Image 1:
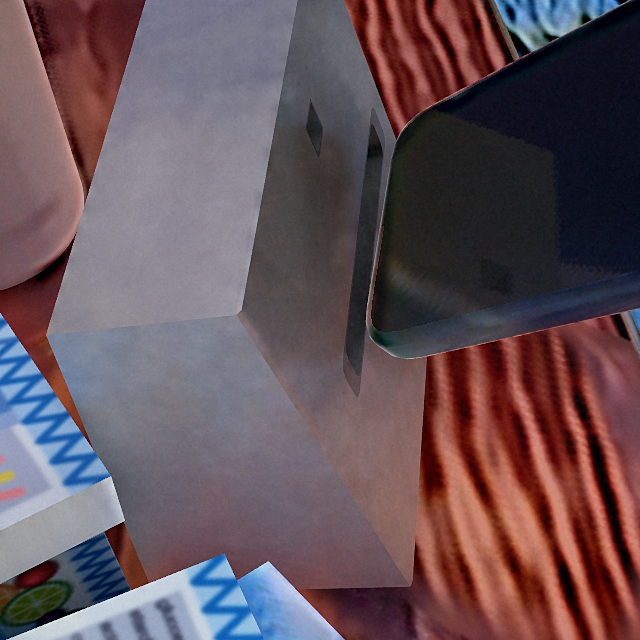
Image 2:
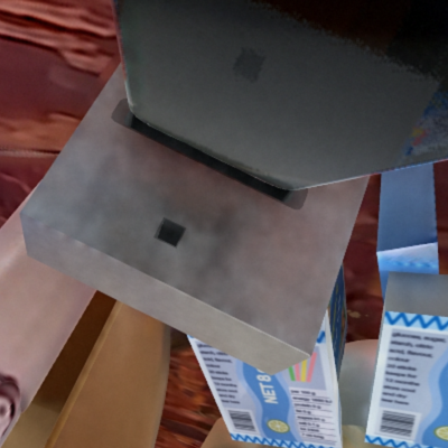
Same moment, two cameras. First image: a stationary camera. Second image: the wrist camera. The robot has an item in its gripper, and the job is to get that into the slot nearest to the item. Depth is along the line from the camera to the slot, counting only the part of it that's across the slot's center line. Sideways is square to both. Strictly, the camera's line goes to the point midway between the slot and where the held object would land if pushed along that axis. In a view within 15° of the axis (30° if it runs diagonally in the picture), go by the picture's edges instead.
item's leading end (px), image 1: (388, 239)
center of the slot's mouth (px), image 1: (365, 242)
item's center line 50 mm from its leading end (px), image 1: (579, 163)
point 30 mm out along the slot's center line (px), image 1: (496, 226)
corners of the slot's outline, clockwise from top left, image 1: (371, 119), (383, 149), (359, 380), (344, 352)
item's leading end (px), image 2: (214, 144)
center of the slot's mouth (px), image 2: (210, 153)
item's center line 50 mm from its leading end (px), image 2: (245, 107)
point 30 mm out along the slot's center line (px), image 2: (234, 98)
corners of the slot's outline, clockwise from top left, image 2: (134, 103), (297, 182), (288, 204), (121, 123)
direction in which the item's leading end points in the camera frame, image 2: [-0.06, -0.05, 1.00]
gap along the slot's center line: 5 mm
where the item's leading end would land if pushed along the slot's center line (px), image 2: (210, 153)
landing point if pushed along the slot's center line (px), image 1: (365, 242)
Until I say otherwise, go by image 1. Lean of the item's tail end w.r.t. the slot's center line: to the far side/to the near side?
near side
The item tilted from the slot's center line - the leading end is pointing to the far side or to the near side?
far side
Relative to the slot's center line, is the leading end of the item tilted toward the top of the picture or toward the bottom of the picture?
down
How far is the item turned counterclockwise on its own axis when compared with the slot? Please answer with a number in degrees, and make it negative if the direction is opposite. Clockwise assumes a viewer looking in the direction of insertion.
2
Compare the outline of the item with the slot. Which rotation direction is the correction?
Clockwise
